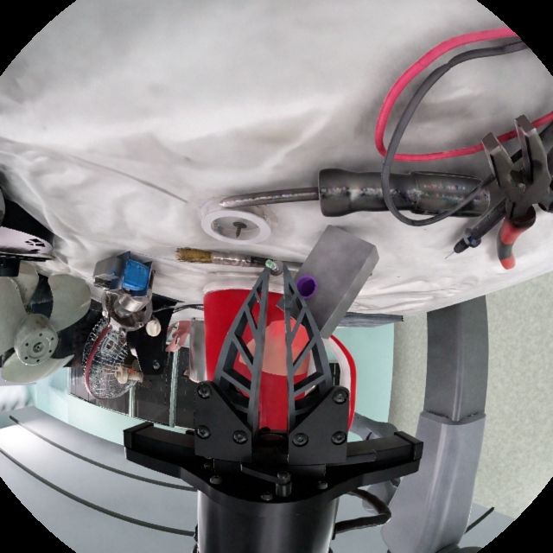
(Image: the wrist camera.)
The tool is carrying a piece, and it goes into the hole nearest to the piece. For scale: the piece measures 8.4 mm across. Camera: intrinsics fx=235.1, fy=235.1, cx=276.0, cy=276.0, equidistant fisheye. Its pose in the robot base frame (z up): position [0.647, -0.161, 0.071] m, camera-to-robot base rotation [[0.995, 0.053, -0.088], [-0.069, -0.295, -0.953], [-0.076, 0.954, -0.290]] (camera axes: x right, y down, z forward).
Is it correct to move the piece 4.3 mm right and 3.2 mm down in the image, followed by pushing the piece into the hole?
No. Swing the piece's tail end 3 deg right and 2 deg down in the image, pivoting on its leading end. Then make that move, and push it straight in.
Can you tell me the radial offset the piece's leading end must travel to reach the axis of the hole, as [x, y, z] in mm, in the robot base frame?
[4.1, 2.0, 2.8]
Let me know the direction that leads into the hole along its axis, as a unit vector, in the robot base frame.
[0.43, -0.90, 0.00]
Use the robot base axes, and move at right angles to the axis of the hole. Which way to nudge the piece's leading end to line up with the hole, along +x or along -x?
+x
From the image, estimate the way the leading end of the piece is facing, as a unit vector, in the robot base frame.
[0.48, -0.87, 0.04]
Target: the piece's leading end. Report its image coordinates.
[278, 269]
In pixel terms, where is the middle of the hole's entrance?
[305, 286]
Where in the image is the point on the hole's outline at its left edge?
[296, 288]
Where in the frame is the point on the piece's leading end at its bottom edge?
[278, 276]
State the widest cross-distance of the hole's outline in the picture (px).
20
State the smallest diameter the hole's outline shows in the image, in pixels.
17
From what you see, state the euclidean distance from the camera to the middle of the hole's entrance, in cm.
13.7 cm
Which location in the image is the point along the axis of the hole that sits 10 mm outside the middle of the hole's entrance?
[298, 282]
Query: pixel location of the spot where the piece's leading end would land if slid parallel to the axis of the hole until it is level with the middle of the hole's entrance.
[298, 282]
